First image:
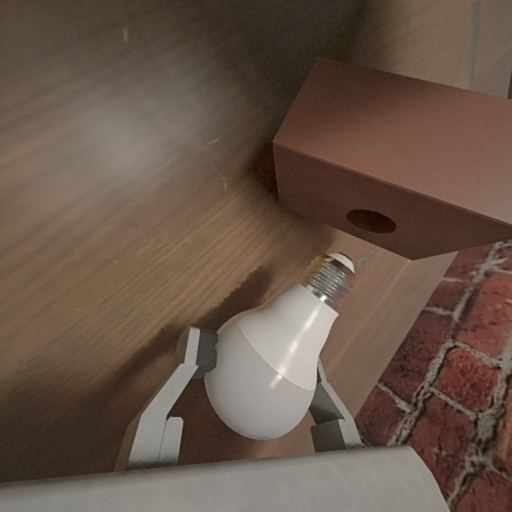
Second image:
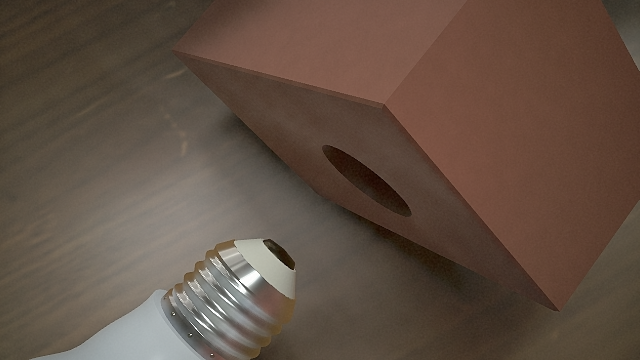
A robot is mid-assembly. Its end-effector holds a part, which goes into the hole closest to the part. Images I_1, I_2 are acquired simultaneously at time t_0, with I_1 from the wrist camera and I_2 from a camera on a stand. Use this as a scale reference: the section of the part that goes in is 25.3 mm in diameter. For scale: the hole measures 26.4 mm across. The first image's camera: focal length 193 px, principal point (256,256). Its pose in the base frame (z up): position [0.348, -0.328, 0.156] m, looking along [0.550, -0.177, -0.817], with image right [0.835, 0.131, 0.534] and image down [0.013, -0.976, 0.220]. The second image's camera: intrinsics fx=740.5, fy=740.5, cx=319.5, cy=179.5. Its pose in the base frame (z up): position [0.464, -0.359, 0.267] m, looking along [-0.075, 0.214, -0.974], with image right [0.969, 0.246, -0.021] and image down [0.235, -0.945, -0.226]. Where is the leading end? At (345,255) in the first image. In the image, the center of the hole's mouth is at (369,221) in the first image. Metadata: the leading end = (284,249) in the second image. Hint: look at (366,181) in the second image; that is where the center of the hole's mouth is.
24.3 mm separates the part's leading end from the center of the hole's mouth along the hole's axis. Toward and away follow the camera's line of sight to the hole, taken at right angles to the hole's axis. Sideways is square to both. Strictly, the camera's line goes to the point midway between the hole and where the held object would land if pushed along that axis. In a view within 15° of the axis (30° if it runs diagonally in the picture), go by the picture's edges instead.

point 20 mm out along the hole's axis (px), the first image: (354,253)
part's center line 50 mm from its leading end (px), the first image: (289,327)
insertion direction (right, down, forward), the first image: [0.46, -0.89, 0.06]
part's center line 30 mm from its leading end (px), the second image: (195,342)
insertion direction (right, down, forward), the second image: [0.62, -0.77, 0.16]
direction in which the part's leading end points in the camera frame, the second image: [0.69, -0.72, -0.01]
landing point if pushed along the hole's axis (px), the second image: (348,168)
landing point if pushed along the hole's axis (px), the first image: (364,217)

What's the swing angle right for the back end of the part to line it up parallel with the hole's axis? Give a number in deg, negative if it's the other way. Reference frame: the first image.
+11

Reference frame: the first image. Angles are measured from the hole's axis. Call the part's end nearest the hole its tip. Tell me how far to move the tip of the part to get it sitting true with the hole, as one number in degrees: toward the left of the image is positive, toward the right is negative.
11°

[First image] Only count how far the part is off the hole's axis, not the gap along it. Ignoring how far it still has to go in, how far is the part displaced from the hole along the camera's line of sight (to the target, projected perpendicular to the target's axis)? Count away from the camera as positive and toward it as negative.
-4.0 mm

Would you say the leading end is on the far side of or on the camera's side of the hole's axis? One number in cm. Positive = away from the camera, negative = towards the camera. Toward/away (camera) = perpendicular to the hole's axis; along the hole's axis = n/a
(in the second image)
+0.15

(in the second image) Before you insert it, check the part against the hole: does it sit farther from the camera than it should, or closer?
Farther
